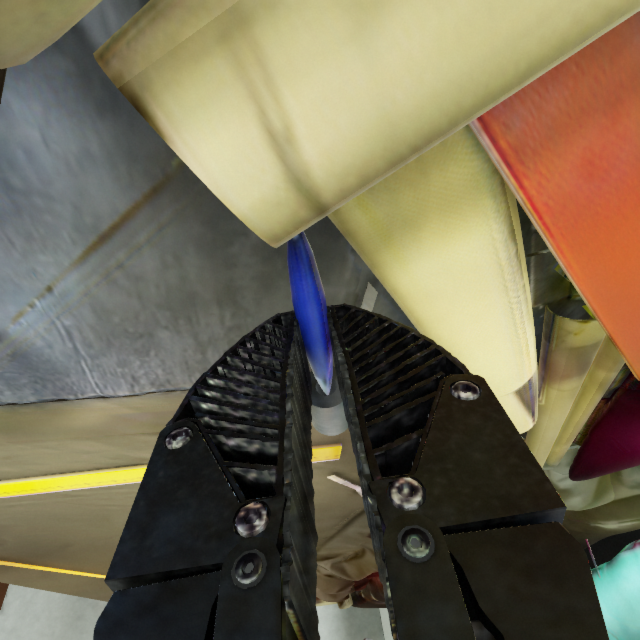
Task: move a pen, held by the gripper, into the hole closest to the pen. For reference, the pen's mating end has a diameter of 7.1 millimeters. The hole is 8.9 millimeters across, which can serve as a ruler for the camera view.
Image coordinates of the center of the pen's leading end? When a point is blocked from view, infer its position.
[327, 393]
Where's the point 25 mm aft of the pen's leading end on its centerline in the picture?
[321, 362]
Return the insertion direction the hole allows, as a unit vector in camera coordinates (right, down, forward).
[0.10, 0.61, 0.78]
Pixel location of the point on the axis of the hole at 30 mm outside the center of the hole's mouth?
[319, 346]
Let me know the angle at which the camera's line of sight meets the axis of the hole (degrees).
28
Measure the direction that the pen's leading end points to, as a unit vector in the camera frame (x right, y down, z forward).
[0.10, 0.60, 0.79]
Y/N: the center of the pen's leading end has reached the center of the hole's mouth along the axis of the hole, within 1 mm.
No
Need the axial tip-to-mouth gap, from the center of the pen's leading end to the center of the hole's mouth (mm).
4
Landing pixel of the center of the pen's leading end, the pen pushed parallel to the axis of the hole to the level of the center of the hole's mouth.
[328, 398]
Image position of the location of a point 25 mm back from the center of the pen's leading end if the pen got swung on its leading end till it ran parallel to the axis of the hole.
[321, 361]
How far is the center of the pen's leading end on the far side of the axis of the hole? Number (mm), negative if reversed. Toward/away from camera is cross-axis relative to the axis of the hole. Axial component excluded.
-6
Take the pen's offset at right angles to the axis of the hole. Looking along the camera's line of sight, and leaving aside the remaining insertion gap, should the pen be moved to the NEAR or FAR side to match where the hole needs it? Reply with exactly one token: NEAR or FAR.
FAR
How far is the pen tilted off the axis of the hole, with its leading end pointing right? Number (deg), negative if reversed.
0
